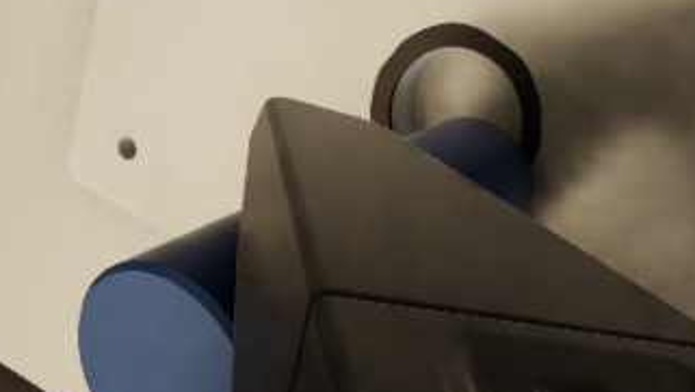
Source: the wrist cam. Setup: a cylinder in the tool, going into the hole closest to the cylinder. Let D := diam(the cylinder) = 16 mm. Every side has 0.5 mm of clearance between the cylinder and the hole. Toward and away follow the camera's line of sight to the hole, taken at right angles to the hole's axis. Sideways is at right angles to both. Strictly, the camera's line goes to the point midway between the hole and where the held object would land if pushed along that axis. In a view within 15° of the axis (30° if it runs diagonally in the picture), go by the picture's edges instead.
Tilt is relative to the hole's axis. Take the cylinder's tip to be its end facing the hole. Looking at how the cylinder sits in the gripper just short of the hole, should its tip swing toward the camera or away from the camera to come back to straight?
Its tip should swing 6° away from the camera.
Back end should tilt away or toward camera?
toward
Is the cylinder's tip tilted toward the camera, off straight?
Yes.
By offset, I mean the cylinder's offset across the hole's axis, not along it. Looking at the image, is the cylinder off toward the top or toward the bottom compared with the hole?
It's off toward the bottom of the image.
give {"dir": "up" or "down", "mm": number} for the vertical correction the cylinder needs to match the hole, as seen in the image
{"dir": "up", "mm": 7.7}
